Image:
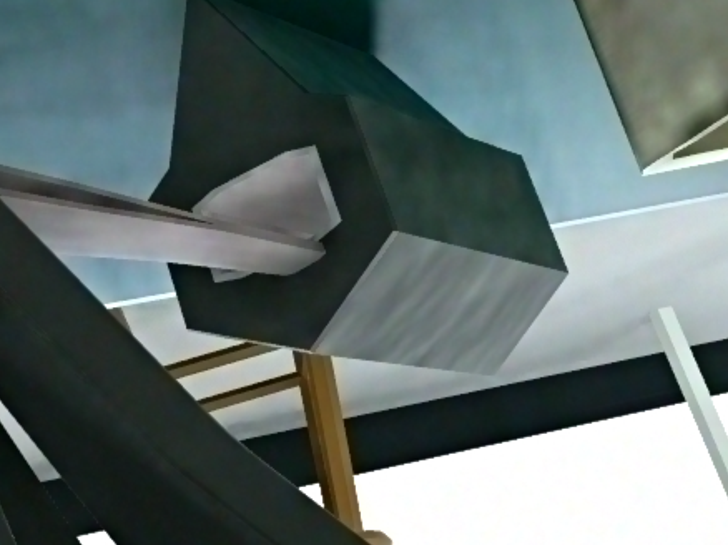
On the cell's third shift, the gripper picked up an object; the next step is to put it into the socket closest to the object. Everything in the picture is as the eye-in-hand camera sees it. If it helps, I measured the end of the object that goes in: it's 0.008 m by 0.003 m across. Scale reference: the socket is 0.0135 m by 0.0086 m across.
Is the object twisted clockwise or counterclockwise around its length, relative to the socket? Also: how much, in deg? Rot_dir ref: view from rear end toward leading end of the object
2° counterclockwise

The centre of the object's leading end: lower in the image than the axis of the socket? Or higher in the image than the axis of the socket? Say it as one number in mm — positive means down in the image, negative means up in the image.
3.5

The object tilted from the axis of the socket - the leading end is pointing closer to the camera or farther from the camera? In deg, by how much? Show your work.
Leading end at [303, 259]
30 mm back along its center line: [100, 226]
If it were straight, that would be at [126, 223]
The difference has a component of 25.7 px farther from the camera
At about 9.36 px/mm, that's 25.7 / 9.36 = 2.7 mm
Its rear end leans asin(2.7 / 30) = 5° that way, so its leading end points closer to the camera
=> 5° closer

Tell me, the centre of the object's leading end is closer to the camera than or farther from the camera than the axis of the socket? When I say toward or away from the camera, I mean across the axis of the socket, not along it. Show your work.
Leading end at [303, 259], socket at [264, 214]
Gap along the axis ≈ 0.3 mm
Pushed straight in, it lands at [305, 259]
Its miss has a component of 49.3 px closer to the camera
Scale that way ≈ 8.72 px/mm
Offset = 49.3 / 8.72 = 5.7 mm
=> closer

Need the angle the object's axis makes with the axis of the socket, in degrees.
5

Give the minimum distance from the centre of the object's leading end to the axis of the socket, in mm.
6.6
